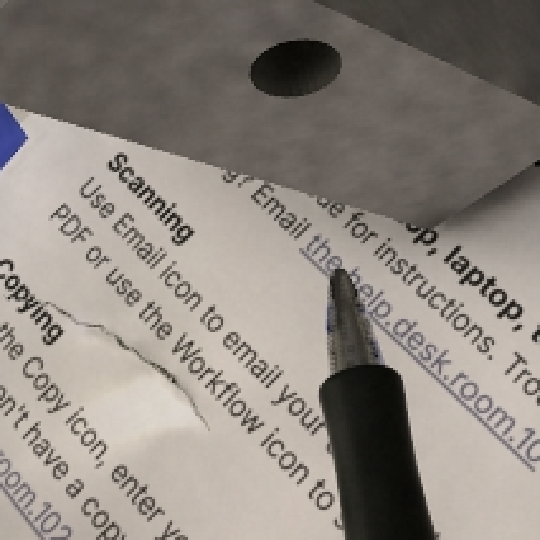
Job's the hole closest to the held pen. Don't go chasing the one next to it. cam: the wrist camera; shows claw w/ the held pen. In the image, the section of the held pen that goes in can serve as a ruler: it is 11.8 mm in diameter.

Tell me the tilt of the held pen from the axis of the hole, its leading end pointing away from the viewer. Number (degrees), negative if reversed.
6
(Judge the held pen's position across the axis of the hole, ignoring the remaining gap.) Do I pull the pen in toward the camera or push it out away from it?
Pull it in toward the camera, 3.9 mm.
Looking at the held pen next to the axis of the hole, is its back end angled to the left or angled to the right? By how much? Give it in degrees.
1 degree left
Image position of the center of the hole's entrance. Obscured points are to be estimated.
(296, 69)
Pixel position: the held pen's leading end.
(338, 272)
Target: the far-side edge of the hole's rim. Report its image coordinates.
(301, 96)
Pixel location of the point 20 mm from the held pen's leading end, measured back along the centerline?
(362, 395)
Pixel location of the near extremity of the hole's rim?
(290, 40)
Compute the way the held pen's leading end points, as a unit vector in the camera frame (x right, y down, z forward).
[-0.19, -0.86, 0.47]
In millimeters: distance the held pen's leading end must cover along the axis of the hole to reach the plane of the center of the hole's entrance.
33.2 mm
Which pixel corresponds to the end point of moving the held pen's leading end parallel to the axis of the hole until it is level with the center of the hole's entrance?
(299, 84)
